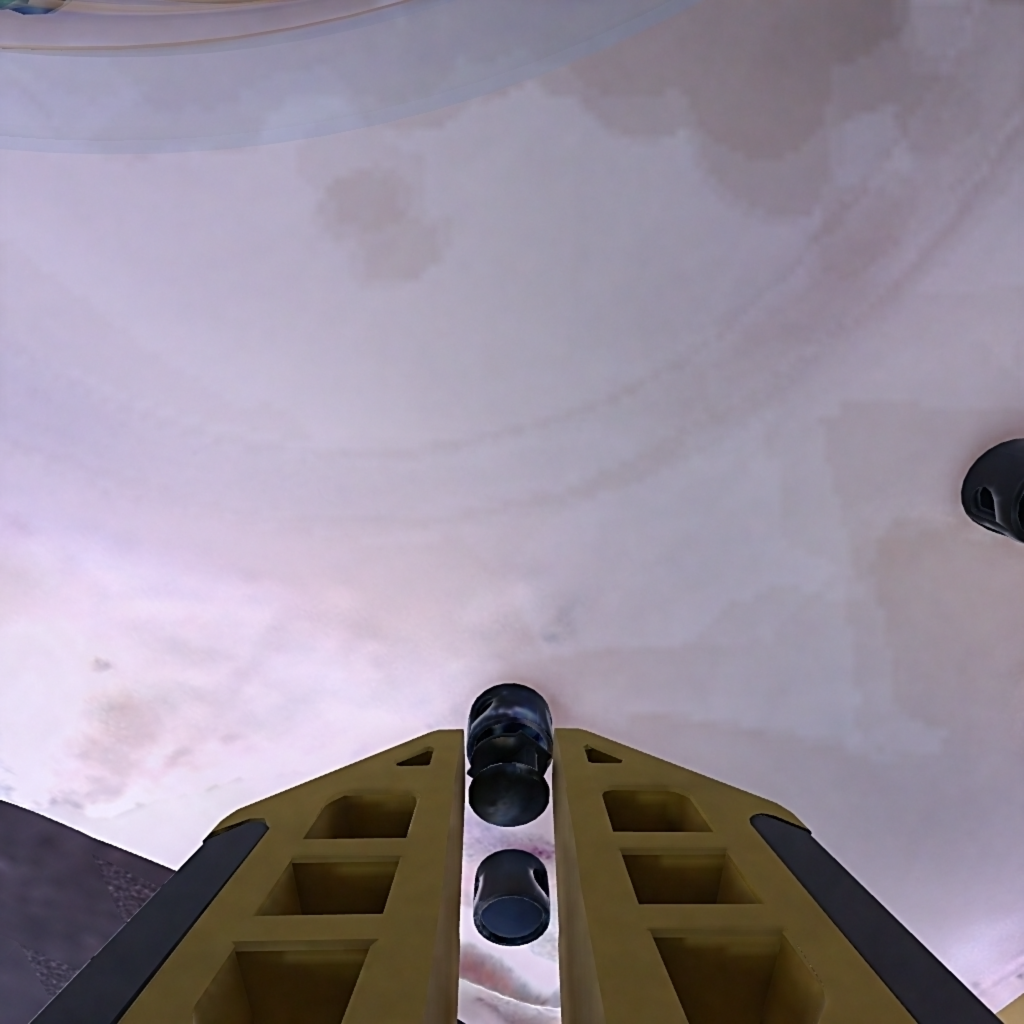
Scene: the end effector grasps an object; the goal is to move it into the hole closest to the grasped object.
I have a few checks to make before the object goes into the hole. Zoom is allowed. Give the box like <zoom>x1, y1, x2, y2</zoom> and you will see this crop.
<zoom>430, 640, 620, 830</zoom>
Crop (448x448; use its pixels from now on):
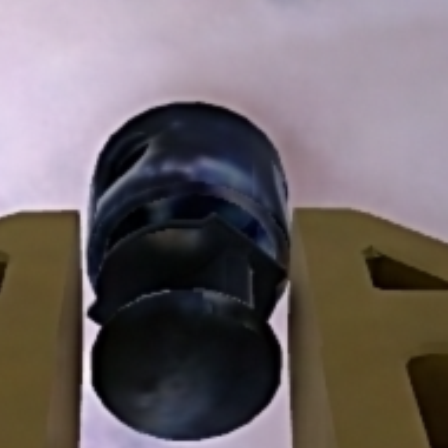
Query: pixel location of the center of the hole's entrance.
(189, 267)
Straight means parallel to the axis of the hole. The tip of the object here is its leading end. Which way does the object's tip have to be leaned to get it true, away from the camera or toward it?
Away
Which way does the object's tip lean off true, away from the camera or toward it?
Toward
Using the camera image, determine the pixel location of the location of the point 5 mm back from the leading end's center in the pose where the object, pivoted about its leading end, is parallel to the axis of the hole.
(186, 339)
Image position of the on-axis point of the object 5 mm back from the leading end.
(186, 344)
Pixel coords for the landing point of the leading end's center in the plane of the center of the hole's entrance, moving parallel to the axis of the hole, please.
(185, 235)
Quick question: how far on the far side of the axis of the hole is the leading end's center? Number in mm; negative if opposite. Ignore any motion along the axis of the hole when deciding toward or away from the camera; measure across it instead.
-3.1
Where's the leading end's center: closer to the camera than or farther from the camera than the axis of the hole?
closer
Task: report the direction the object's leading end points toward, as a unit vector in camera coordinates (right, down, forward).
[-0.01, -0.39, 0.92]
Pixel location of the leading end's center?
(185, 285)
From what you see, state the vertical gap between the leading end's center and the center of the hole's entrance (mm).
5.1
